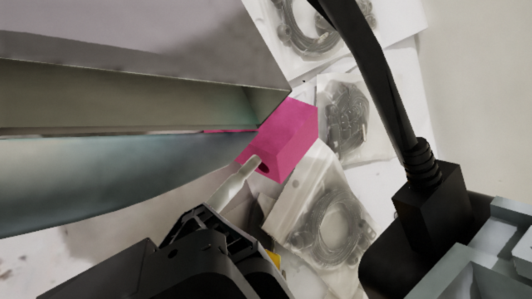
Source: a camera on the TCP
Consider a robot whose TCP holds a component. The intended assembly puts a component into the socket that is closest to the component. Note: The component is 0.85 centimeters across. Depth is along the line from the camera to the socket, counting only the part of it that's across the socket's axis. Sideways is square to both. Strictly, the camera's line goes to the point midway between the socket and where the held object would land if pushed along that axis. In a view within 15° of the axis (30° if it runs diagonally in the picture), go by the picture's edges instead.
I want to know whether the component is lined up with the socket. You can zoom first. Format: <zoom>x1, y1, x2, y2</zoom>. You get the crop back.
<zoom>200, 120, 300, 220</zoom>
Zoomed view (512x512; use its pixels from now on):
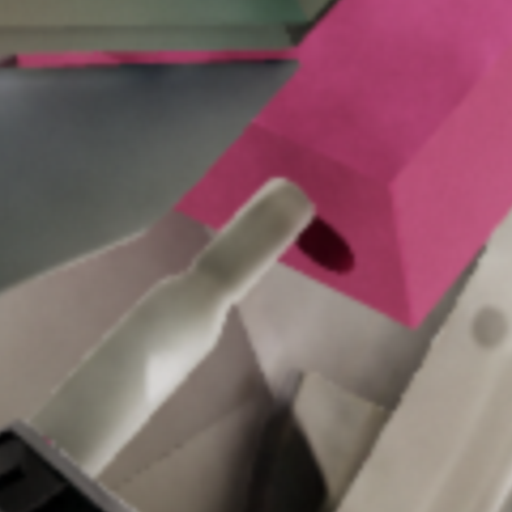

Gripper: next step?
Move the component 5.4 mm to the right and 9.1 mm away from the viewer. Then push it straight in.
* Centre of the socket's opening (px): (320, 242)
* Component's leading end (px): (292, 197)
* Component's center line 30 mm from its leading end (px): (109, 395)
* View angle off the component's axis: 62°
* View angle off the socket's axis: 64°
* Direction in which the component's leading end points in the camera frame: [0.58, -0.64, 0.50]
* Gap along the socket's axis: 2.6 mm
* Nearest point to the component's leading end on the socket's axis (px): (306, 258)
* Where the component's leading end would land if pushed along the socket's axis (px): (307, 181)
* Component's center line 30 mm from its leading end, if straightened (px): (112, 401)
